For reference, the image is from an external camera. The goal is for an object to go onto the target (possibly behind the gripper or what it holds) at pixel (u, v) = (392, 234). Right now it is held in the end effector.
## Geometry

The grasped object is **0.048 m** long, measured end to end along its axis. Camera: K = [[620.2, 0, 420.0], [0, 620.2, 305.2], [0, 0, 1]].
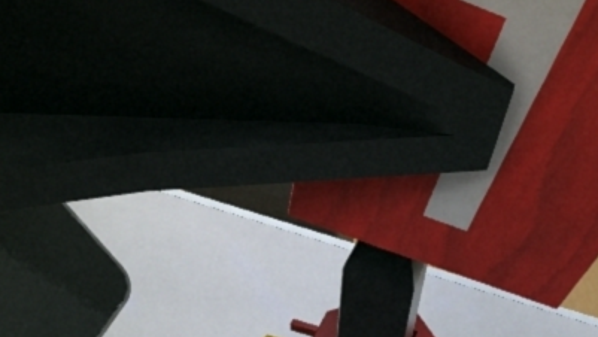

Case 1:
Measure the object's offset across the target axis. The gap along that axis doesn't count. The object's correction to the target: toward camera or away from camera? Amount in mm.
Away from camera, 2.4 mm.
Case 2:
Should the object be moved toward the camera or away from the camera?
away from the camera
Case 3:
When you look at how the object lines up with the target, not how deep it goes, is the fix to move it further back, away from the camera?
Yes
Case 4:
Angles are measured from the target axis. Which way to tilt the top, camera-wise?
Away from the camera.
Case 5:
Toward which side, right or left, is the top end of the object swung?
right
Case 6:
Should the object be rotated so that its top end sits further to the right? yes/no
no
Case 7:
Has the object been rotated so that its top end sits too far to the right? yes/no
yes
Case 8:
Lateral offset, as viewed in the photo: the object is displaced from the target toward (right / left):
Right
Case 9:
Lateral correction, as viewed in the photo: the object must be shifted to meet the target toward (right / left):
Left
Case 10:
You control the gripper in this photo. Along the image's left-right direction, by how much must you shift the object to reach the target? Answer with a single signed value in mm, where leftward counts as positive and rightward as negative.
+6.3 mm
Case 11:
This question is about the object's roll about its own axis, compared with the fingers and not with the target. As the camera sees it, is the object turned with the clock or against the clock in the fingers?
against
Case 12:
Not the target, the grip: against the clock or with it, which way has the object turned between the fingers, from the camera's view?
against
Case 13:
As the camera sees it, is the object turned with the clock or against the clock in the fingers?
against
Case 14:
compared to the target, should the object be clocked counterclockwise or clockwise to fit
clockwise
